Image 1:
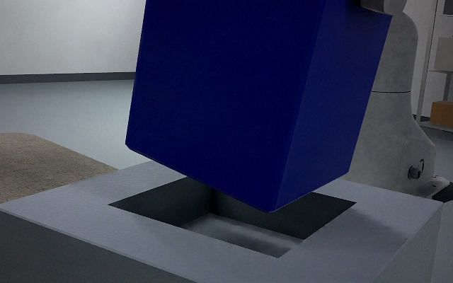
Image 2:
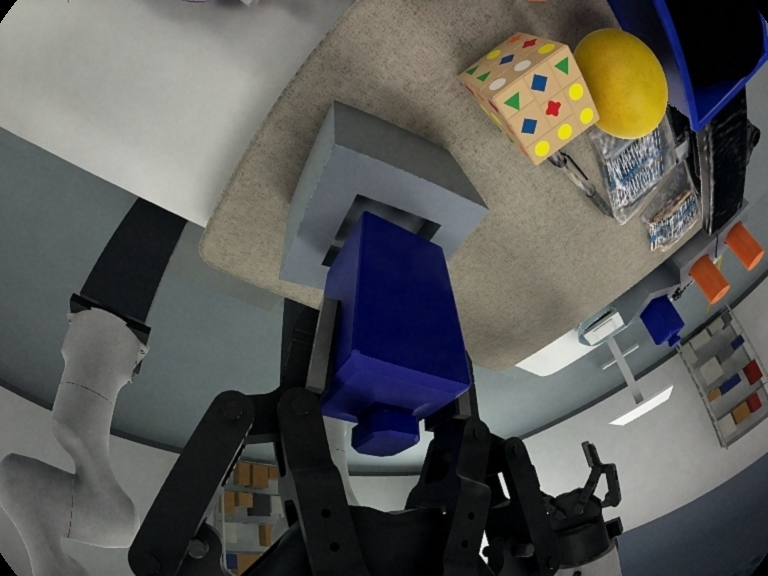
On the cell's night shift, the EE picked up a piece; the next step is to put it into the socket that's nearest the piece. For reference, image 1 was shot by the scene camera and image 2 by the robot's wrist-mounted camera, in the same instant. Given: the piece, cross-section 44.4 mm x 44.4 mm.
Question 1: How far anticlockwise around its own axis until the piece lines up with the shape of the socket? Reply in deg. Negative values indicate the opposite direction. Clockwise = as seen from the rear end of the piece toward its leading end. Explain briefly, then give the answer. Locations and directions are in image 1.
Across its leading end, its midline runs from (177, 134) to (314, 192)
Matched to the socket, that would run from (175, 134) to (316, 191)
So it's rolled about 2° clockwise
So: 2
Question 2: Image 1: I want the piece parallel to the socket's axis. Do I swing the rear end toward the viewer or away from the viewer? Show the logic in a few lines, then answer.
If it were straight, the piece would be seen about 75° from end-on
It's seen about 70° from end-on
Its rear end leans 75 - 70 = 5° toward the viewer, so its leading end points away from the viewer
So: away
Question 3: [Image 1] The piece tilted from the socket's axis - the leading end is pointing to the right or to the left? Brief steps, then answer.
Leading end at (241, 161)
30 mm back along its center line: (265, 50)
If it were straight, that would be at (250, 47)
The difference has a component of 15.1 px to the right
At about 3.98 px/mm, that's 15.1 / 3.98 = 3.8 mm
Its rear end leans asin(3.8 / 30) = 7° that way, so its leading end points to the left
So: left
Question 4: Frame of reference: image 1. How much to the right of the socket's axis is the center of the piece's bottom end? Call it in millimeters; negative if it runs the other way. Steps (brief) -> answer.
Leading end at (241, 161), socket at (238, 203)
Gap along the axis ≈ 11.8 mm
Pushed straight in, it lands at (237, 203)
Its miss has a component of 0.7 px to the left
Scale that way ≈ 3.71 px/mm
Offset = 0.7 / 3.71 = 0.2 mm
So: -0.2
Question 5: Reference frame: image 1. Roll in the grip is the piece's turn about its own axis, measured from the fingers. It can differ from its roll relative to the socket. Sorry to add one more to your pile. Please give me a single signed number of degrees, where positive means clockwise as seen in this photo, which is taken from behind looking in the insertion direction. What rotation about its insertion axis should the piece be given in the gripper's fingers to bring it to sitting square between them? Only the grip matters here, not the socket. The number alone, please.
-6
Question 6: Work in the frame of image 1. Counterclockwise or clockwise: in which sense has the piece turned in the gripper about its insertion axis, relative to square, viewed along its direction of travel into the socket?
Clockwise
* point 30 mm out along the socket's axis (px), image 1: (247, 93)
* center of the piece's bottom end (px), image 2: (383, 260)
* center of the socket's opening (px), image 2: (379, 244)
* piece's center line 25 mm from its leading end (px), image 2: (383, 294)
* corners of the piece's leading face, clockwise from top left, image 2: (364, 208), (443, 247), (398, 301), (326, 273)
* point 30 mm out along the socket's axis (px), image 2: (388, 286)
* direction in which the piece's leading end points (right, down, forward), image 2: [-0.01, -0.69, 0.73]
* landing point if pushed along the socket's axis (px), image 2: (380, 245)
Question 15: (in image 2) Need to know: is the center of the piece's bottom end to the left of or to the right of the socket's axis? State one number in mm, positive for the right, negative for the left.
0.1
